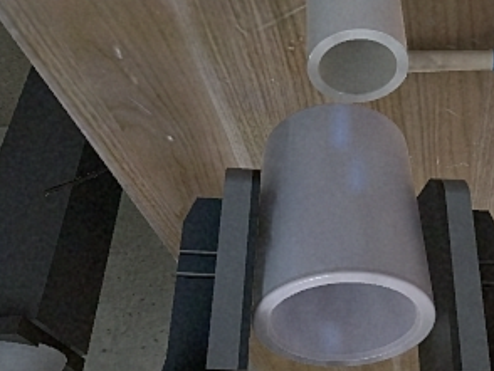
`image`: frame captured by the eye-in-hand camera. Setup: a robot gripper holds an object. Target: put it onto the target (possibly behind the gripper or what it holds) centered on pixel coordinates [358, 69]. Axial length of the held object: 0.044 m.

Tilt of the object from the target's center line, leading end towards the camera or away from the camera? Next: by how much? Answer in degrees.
8° away

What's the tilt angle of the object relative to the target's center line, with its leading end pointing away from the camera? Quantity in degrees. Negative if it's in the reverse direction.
+8

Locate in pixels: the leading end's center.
(335, 157)

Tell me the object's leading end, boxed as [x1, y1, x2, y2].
[263, 101, 407, 203]

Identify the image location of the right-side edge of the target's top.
(409, 66)

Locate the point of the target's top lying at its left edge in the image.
(306, 72)

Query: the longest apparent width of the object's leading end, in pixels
144

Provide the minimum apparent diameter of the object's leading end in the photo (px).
102

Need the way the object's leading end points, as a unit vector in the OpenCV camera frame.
[-0.05, -0.71, 0.70]

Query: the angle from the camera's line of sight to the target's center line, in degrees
45

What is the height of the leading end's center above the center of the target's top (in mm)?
28.0

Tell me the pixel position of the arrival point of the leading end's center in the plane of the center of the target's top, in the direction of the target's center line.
(332, 71)
